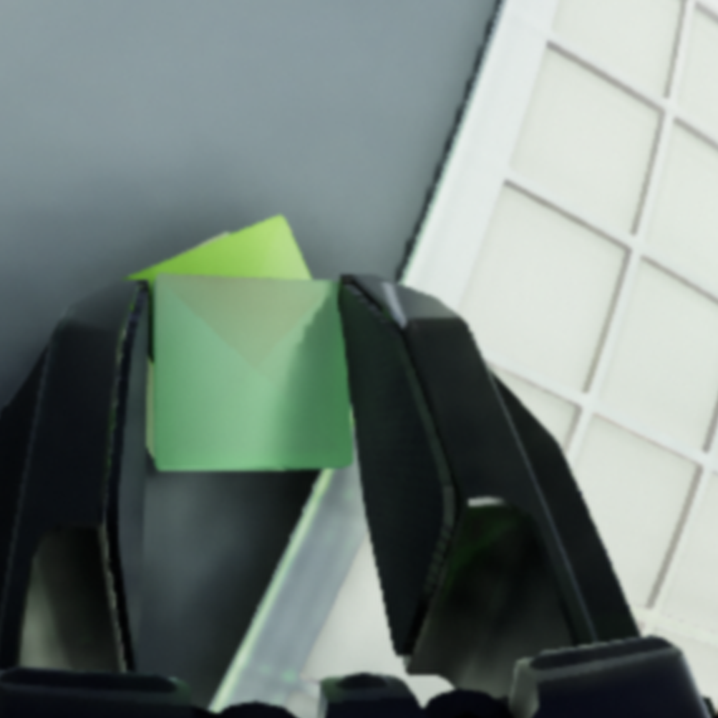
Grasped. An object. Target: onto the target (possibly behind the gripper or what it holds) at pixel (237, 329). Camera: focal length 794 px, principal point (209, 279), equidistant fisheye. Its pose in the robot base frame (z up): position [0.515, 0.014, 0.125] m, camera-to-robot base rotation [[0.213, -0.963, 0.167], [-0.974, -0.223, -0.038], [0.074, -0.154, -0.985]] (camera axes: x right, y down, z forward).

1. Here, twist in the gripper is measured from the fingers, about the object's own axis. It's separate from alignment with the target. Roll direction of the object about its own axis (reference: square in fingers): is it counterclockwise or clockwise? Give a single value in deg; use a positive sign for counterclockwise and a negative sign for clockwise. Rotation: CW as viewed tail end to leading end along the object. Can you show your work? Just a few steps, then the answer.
Across its leading end, its midline runs from (244, 284) to (253, 470)
Square in the fingers, that would run from (248, 284) to (249, 470)
So it's rolled about 2° counterclockwise
=> +2
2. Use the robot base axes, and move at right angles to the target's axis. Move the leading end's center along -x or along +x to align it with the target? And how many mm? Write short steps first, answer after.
Move right ≈ -1.0 mm, along [0.21, -0.98, 0.00]
Move toward the bottom of the picture ≈ -6.8 mm, along [-0.98, -0.21, 0.00]
x: -1.0 × 0.21 + -6.8 × -0.98 = 6.5 mm
=> 6.5 mm +x
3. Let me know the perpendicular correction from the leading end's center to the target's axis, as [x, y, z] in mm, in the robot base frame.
[6.4, 2.5, 0.0]
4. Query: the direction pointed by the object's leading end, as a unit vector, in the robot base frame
[-0.24, 0.08, -0.97]
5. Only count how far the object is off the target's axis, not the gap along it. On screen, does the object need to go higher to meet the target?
Yes
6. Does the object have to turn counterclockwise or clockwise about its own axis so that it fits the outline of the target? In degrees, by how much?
23° counterclockwise
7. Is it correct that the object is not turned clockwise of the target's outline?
No
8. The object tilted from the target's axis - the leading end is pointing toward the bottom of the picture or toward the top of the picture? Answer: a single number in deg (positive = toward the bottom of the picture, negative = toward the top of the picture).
+12
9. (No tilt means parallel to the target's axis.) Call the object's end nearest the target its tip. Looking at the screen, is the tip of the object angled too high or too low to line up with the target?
Too low
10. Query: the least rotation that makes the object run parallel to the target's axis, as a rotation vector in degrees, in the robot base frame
[-5, -14, 0]
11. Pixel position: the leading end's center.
(249, 375)
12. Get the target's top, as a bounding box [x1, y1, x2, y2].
[115, 211, 356, 451]
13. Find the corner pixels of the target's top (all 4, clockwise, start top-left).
(115, 279), (283, 211), (356, 377), (188, 451)
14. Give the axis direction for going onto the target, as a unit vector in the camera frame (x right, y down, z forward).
[-0.07, 0.15, 0.99]
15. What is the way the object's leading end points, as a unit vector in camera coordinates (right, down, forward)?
[-0.20, 0.36, 0.91]
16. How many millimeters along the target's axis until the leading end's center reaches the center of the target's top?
Can't tell exactly from nearly end-on: about 0 to 13 mm. A side view would settle it.
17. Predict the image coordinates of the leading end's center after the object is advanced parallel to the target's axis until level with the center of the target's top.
(244, 376)
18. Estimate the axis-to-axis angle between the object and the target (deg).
14
